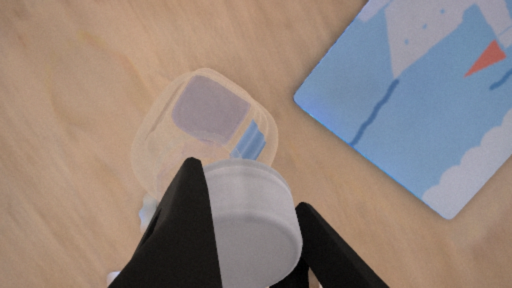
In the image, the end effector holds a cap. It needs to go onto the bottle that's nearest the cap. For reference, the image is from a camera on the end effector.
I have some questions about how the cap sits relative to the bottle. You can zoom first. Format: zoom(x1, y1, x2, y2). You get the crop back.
zoom(170, 38, 420, 288)
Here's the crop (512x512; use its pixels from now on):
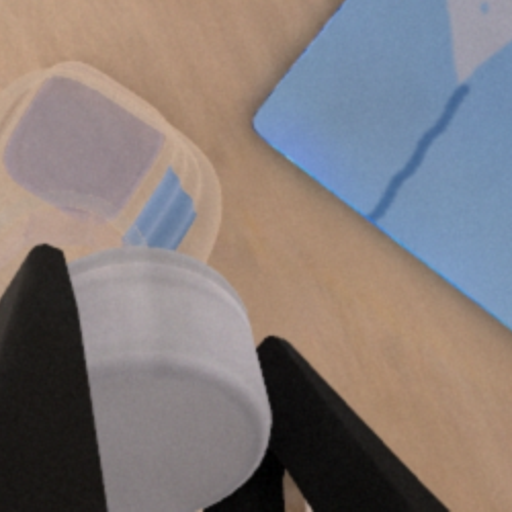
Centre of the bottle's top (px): [57, 317]
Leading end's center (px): [133, 327]
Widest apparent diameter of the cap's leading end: 221 px
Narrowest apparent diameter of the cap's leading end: 162 px
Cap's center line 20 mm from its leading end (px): [139, 442]
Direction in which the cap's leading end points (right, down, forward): [-0.08, -0.58, 0.81]
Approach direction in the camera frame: [-0.09, -0.22, 0.97]
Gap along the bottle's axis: 8.2 mm
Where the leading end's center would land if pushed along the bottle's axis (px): [131, 307]
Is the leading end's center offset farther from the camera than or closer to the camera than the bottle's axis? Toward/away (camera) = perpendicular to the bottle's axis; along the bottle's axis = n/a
Closer
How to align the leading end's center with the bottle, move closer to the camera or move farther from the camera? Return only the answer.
Farther
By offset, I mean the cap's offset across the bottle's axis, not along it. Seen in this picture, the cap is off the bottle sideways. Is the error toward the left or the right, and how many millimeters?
Toward the right, 11.1 mm
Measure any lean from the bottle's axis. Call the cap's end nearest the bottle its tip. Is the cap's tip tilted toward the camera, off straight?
Yes.
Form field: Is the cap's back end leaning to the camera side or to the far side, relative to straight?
The back end leans 22.5° to the far side.
